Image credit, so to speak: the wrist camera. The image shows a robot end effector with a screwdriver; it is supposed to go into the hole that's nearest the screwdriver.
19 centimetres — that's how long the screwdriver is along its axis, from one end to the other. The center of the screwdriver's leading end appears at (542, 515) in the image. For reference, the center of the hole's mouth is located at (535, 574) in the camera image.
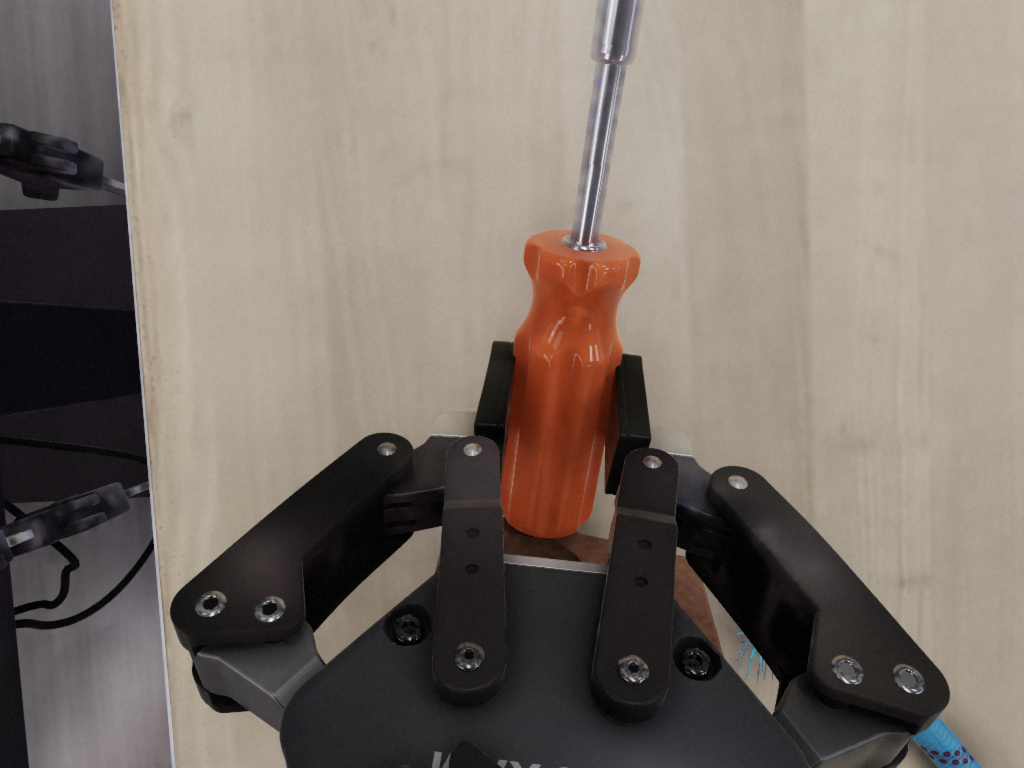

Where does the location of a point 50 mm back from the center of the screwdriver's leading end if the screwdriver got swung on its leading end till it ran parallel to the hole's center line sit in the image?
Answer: (583, 368)
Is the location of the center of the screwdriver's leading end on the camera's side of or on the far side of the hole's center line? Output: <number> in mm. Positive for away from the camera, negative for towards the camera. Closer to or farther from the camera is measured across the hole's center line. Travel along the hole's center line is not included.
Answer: +23.2
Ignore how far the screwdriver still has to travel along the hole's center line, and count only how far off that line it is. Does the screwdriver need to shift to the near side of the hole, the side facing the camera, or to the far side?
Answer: near
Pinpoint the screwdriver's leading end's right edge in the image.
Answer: (582, 524)
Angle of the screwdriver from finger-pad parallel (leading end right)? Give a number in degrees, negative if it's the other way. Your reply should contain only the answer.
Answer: -2
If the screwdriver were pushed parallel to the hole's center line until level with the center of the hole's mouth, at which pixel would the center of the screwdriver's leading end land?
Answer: (539, 525)
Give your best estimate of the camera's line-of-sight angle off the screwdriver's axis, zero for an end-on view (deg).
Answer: 52°
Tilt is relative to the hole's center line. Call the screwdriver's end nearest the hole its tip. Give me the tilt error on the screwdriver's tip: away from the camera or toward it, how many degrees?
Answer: Away from the camera, 5°
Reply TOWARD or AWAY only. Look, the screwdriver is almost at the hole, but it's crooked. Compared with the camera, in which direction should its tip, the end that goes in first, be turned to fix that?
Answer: TOWARD
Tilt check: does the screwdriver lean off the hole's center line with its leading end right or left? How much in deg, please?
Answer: Right, 6°
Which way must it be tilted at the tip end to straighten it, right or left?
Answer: left
